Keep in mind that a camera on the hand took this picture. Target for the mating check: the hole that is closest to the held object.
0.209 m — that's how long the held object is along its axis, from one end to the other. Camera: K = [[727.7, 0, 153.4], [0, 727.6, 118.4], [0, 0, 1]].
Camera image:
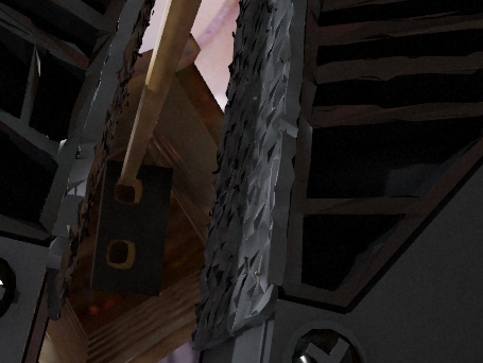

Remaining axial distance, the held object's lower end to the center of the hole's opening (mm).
Unclear when looking along the axis: roughly 0 to 9 mm. A side view would settle it.
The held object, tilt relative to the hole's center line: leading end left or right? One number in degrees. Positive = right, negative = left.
-1
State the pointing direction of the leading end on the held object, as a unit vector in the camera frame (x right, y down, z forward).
[-0.11, 0.32, 0.94]
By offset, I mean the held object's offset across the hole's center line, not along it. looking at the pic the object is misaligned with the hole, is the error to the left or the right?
to the left
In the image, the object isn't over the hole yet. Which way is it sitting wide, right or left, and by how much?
Left, 1 mm
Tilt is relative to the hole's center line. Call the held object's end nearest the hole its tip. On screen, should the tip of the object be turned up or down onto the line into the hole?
up
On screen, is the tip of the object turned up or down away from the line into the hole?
down
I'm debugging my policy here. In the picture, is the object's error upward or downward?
Upward
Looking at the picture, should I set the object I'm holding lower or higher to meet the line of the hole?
lower
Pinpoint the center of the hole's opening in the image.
(128, 190)
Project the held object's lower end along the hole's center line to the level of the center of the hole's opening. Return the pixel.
(126, 180)
